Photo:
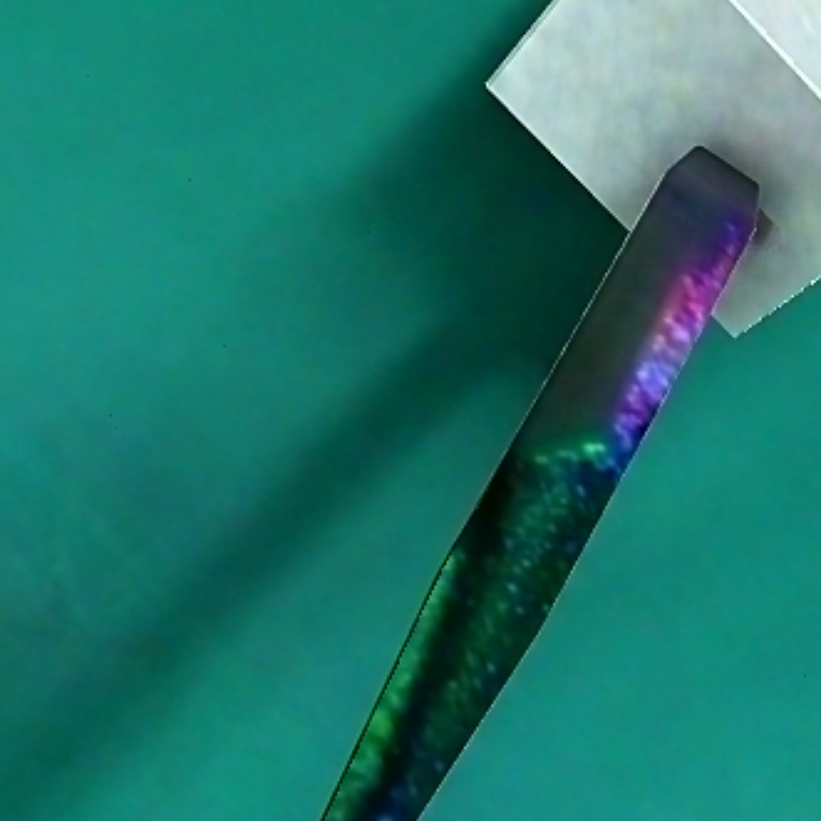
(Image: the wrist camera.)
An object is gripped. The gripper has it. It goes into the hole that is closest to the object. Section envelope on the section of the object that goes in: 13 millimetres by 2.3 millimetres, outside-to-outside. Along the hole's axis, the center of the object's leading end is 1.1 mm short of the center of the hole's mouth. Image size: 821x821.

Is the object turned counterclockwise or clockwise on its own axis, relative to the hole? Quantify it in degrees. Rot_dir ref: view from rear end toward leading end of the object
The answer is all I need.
10.2° counterclockwise
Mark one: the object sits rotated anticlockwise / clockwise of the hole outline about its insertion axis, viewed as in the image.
anticlockwise
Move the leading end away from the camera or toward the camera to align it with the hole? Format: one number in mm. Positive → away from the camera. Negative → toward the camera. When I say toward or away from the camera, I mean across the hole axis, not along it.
4.3
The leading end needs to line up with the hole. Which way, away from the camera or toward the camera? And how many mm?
4.3 mm away
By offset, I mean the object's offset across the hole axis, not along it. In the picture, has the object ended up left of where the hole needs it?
Yes
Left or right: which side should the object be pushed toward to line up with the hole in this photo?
right
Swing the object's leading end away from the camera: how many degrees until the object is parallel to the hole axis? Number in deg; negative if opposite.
3.7
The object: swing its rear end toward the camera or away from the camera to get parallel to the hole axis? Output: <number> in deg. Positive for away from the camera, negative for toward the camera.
-3.7
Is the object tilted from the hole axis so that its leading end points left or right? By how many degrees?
0.4° right
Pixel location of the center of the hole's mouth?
[730, 206]
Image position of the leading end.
[725, 170]
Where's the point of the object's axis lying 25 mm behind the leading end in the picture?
[663, 283]
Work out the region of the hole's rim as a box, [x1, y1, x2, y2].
[674, 150, 786, 260]
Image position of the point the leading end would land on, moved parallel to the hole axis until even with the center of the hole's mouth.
[727, 166]
